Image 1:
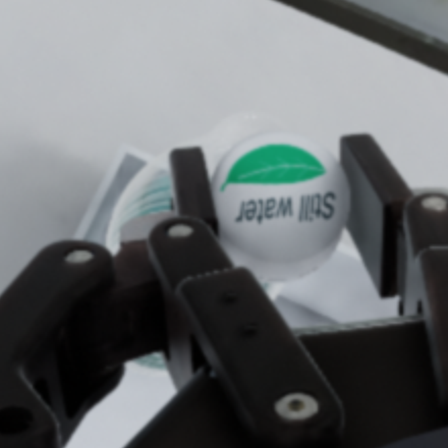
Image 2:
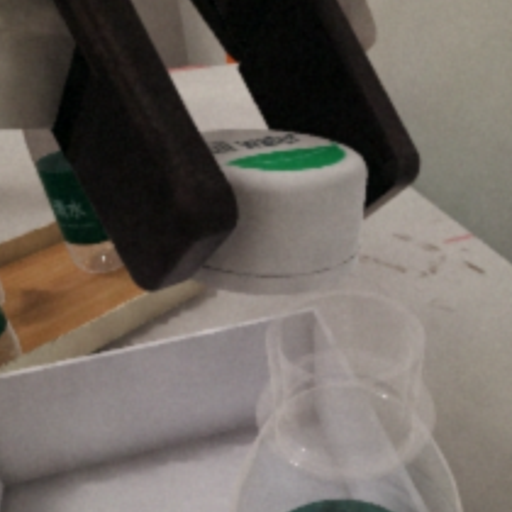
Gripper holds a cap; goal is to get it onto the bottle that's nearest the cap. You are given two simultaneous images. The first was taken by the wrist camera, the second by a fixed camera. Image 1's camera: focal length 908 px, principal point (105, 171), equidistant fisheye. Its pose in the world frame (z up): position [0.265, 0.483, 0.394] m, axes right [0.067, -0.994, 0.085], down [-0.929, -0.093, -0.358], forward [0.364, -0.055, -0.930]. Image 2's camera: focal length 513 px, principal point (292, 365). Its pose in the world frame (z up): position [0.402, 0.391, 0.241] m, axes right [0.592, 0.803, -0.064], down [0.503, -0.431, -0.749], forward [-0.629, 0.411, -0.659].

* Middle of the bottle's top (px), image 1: (255, 156)
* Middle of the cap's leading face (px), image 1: (274, 216)
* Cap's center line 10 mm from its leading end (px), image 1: (278, 202)
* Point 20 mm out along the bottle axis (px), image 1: (275, 124)
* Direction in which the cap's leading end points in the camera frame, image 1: [0.08, 0.37, 0.93]
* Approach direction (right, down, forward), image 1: [-0.09, 0.36, 0.93]
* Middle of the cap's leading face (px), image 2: (262, 250)
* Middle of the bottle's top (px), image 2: (344, 332)
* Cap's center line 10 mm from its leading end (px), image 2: (264, 191)
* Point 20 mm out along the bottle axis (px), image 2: (345, 214)
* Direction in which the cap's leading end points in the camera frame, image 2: [-0.07, 0.81, 0.58]
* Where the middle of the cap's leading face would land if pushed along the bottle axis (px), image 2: (266, 291)
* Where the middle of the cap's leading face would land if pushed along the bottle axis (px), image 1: (265, 227)

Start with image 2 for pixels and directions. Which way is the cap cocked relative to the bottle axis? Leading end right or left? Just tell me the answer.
Left

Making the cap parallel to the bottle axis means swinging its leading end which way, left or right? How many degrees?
8 degrees right

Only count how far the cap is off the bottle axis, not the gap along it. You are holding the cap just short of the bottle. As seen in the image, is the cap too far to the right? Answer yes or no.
No

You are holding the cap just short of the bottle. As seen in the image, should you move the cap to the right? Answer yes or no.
Yes

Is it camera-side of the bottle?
No.

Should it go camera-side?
Yes.

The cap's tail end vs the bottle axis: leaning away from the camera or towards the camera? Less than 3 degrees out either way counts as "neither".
Away

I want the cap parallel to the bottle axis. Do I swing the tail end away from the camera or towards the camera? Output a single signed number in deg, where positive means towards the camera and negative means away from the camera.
+6

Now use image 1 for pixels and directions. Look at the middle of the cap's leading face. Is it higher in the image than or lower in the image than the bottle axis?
Lower

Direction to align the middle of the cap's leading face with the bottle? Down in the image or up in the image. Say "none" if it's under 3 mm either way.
Up
